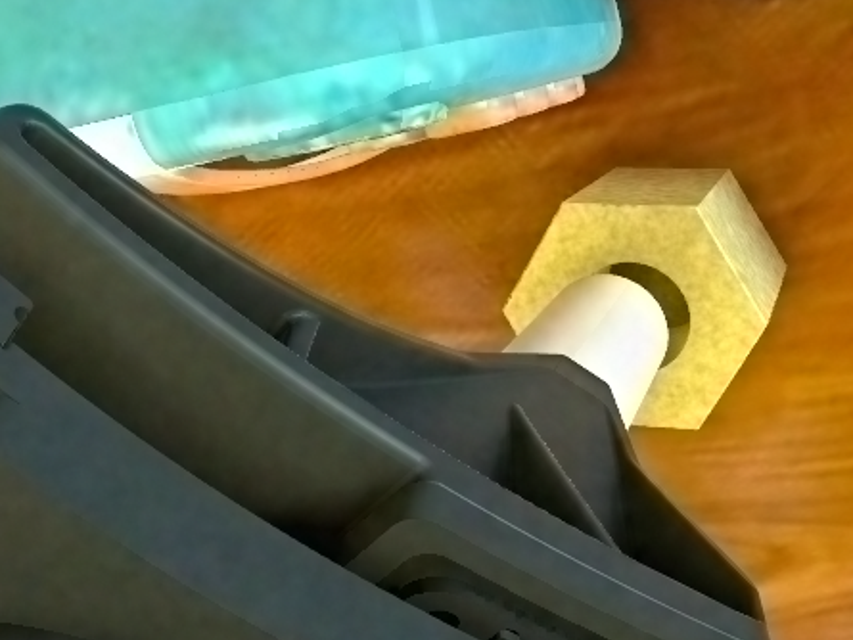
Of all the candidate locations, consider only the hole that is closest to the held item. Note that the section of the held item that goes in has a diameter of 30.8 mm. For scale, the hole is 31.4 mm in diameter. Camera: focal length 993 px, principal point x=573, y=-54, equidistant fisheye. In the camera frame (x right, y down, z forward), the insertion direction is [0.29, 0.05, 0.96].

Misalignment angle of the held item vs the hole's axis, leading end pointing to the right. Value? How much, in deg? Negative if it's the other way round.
-2
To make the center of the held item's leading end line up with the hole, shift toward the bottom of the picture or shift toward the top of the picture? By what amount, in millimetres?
down, 1.3 mm
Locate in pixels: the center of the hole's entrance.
x=630, y=319
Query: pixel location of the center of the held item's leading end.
x=607, y=331
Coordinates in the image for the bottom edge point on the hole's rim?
x=629, y=375
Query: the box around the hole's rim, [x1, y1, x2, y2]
[571, 262, 690, 375]
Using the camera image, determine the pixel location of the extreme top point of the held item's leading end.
x=607, y=273
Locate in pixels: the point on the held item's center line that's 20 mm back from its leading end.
x=586, y=360
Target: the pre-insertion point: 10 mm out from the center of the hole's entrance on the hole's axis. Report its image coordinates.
x=620, y=331
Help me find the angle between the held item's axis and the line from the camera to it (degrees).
24 degrees
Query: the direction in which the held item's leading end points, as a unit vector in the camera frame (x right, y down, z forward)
[0.27, 0.04, 0.96]
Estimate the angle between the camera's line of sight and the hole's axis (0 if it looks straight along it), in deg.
23 degrees
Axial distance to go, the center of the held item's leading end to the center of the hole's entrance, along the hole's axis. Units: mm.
14.2 mm
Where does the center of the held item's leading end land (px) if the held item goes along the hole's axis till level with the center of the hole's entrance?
x=621, y=314
